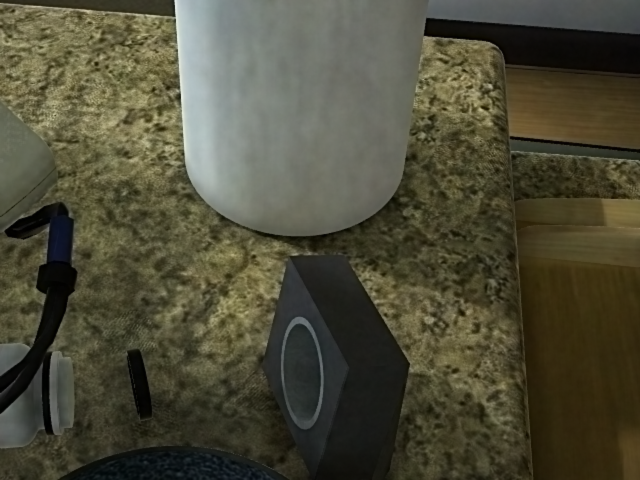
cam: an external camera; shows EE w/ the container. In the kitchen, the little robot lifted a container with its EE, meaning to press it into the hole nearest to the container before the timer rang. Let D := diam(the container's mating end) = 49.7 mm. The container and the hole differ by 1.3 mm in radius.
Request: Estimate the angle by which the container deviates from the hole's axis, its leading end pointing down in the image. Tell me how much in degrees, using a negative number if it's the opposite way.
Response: 1
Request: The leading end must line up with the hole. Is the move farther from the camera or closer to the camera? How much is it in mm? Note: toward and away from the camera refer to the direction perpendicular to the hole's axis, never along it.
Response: farther, 1 mm
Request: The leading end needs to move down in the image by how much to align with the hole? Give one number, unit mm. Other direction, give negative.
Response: -2
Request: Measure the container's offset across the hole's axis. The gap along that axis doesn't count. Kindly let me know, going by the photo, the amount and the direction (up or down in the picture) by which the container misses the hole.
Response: Down, 2 mm
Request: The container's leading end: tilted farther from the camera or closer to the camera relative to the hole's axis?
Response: closer
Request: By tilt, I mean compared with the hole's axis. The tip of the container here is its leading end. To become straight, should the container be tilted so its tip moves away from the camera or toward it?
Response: It should be tilted so its tip moves away from the camera.
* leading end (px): [71, 392]
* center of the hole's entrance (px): [301, 372]
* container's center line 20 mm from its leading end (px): [29, 394]
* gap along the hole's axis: 122 mm
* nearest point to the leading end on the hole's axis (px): [70, 387]
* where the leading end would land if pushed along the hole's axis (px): [302, 377]
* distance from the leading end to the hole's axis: 3 mm
